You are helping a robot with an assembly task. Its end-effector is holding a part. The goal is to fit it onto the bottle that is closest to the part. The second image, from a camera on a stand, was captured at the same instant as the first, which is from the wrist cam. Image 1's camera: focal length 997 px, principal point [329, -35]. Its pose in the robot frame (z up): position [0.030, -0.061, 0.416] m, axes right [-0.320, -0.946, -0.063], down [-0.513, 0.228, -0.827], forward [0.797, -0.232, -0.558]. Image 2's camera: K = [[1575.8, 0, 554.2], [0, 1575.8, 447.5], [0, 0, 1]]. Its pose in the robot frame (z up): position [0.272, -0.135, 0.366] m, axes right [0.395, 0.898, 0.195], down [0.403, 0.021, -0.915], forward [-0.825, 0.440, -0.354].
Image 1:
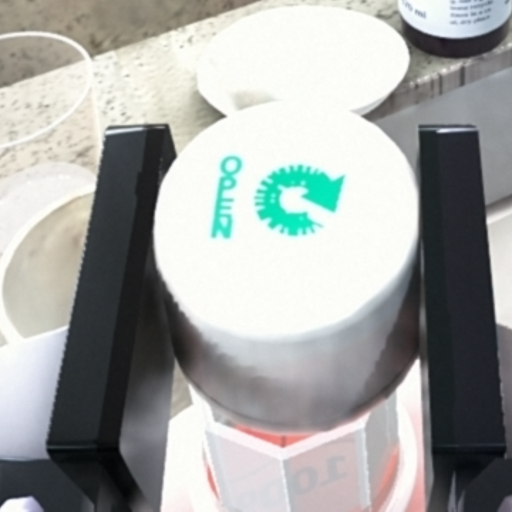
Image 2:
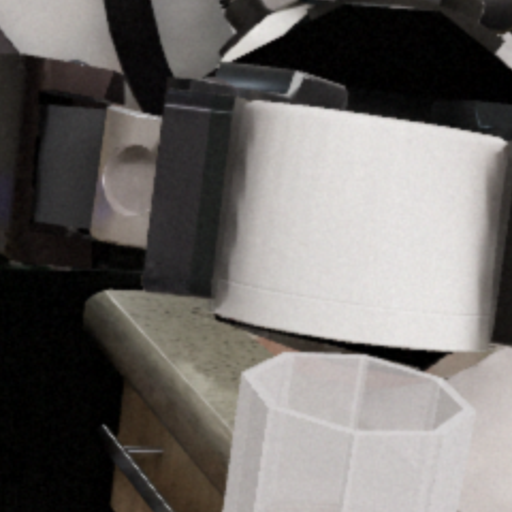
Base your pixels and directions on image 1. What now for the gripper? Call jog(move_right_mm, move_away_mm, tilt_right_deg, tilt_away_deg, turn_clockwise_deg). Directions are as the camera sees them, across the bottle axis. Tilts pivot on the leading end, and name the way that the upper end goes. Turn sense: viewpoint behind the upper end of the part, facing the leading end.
jog(-2.2, -1.8, 0, 12, 0)
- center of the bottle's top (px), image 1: [289, 357]
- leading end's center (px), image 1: [299, 303]
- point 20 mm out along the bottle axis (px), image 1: [274, 254]
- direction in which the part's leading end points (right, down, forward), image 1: [0.03, 0.69, 0.72]
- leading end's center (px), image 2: [353, 327]
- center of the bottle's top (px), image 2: [359, 391]
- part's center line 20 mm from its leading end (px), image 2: [375, 150]
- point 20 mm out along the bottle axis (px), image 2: [386, 226]
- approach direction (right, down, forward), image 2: [-0.19, 0.91, 0.35]
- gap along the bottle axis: 8 mm
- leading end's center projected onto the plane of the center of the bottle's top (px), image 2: [342, 395]
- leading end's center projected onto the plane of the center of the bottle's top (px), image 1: [304, 343]
